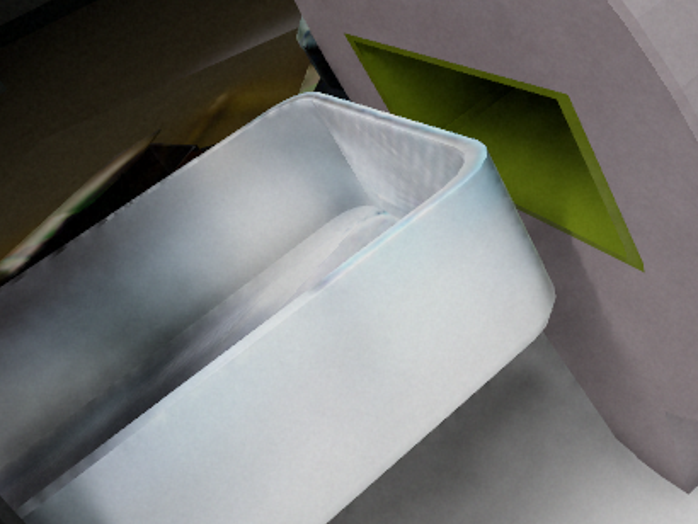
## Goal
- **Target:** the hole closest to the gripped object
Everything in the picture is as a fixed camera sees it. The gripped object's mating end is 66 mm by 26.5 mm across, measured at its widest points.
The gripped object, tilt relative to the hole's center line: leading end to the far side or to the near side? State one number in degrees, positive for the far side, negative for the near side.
4
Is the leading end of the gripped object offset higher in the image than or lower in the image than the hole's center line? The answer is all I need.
Lower
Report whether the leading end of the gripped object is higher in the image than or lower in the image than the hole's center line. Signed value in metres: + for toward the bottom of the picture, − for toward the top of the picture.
0.0009
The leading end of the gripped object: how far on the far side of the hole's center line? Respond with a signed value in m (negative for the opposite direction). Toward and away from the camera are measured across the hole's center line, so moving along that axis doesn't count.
-0.0018
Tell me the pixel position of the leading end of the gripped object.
(422, 180)
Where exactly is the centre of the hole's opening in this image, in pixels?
(472, 135)
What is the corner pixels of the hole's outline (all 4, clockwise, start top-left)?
(353, 40), (556, 99), (630, 259), (420, 157)
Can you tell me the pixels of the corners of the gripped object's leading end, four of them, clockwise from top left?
(308, 89), (495, 145), (567, 296), (375, 202)
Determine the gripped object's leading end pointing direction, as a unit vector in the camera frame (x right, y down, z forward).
[0.74, -0.60, 0.31]
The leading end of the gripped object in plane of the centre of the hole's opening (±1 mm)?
No
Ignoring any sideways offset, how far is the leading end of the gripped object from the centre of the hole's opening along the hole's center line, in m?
0.0119 m
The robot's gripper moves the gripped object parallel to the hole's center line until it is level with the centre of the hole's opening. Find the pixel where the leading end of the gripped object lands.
(478, 137)
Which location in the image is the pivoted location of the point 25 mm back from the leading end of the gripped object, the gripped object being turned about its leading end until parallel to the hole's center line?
(296, 275)
